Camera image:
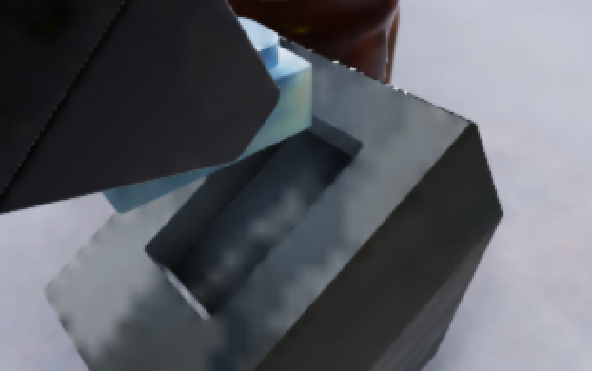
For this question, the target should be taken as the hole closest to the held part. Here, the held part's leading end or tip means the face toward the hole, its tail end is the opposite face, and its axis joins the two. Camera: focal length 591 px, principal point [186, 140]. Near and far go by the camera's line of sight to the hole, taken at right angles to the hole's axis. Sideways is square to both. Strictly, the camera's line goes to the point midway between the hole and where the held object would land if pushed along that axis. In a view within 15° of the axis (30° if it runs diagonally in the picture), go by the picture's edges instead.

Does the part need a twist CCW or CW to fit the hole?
It needs a 2° twist CCW.

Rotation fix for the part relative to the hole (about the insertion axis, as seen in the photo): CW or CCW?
CCW

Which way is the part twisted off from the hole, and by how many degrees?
Clockwise, 2°

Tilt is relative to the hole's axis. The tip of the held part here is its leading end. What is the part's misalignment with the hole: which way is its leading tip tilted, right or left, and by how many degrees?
Left, 29 degrees

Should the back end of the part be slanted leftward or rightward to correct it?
It should be slanted leftward.

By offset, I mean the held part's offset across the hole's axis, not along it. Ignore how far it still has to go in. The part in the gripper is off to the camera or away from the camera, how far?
Away from the camera, 5.1 mm.

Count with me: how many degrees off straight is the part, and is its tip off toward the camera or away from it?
2 degrees, toward the camera.

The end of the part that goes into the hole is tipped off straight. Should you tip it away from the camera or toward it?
away
